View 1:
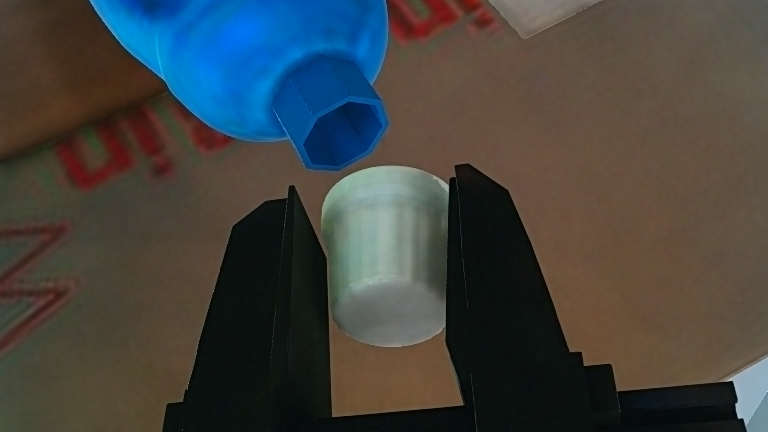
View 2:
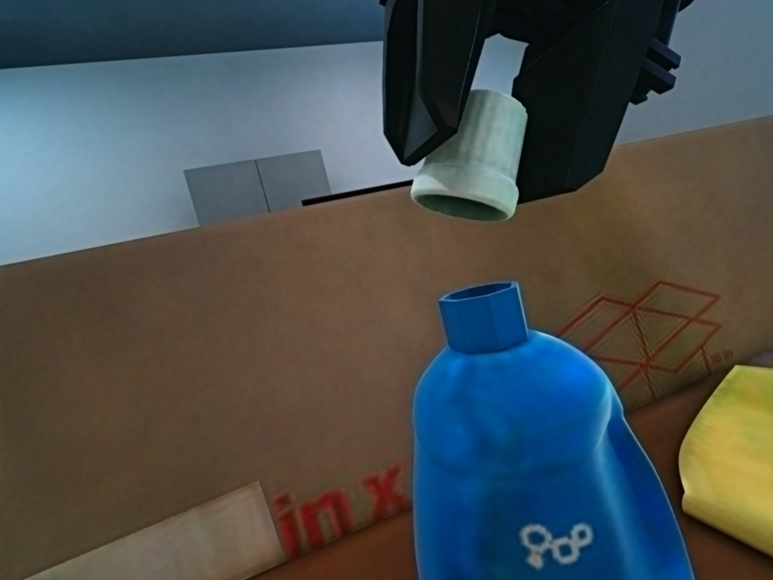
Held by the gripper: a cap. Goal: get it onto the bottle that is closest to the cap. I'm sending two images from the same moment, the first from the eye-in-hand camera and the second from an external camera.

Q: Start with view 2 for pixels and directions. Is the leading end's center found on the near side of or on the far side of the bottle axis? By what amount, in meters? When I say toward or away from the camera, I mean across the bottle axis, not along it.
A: far side, 0.0001 m
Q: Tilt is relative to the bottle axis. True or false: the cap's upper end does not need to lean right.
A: true
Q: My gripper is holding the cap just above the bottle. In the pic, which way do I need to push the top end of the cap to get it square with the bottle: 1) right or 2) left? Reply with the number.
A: 2
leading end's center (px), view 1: (391, 211)
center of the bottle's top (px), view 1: (343, 134)
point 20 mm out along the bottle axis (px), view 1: (388, 205)
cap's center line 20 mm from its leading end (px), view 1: (391, 298)
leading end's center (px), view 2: (459, 208)
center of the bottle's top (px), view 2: (477, 291)
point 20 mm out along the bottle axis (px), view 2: (460, 214)
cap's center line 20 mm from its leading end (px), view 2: (479, 128)
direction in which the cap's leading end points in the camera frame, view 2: [-0.23, 0.97, 0.10]
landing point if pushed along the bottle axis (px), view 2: (477, 291)
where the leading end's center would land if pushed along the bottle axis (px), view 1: (343, 135)
